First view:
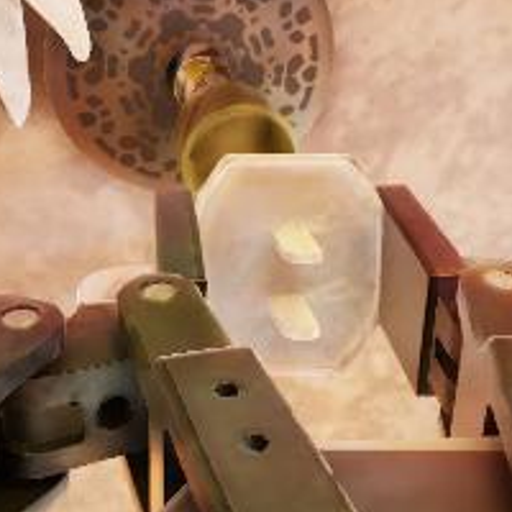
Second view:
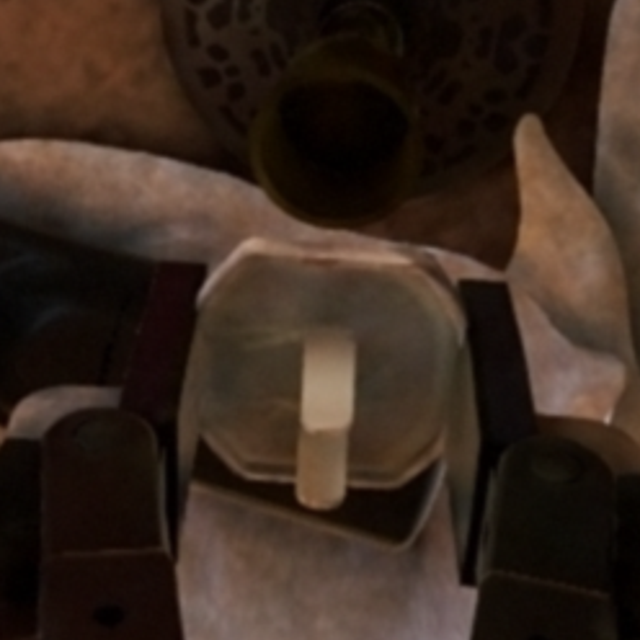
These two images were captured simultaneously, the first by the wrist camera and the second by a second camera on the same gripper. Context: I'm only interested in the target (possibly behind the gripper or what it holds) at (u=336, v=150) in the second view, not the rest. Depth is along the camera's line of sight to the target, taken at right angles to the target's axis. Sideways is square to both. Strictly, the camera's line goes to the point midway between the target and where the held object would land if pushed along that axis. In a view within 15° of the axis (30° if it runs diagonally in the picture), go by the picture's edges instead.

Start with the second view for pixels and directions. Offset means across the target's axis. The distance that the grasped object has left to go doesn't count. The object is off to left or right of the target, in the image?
Right
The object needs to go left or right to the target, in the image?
Left
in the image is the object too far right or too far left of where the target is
too far right
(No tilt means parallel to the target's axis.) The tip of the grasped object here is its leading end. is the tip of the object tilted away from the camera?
no
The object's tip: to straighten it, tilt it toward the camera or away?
Away, by 12°.
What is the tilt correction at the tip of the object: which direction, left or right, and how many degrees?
Right, 5°
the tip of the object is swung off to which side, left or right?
left
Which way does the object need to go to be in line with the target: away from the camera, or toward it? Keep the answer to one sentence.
It needs to go toward the camera.
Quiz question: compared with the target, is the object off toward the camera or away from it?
Away from it
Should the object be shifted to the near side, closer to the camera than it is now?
Yes
